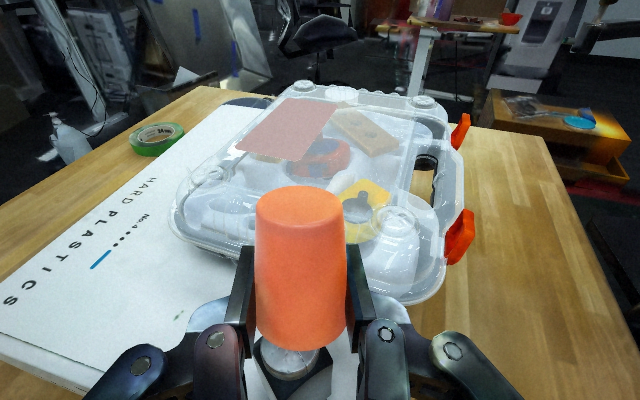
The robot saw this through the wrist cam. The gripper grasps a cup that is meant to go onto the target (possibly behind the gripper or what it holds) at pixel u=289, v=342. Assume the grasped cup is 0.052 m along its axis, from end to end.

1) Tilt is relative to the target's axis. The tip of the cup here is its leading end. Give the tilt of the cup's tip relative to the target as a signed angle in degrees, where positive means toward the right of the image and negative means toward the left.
-3°

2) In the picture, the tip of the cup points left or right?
left

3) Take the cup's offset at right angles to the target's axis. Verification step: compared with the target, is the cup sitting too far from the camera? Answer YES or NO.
NO

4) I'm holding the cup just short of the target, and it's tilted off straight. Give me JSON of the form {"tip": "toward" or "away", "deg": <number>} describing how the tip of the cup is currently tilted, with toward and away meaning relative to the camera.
{"tip": "toward", "deg": 14}

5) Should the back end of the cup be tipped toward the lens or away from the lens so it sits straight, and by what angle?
Toward the lens, 14°

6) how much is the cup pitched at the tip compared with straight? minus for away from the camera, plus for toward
+14°

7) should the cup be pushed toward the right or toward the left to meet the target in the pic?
toward the left

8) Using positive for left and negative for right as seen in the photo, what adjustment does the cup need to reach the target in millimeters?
+7.4 mm

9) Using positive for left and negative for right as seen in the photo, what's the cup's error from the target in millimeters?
-7.4 mm
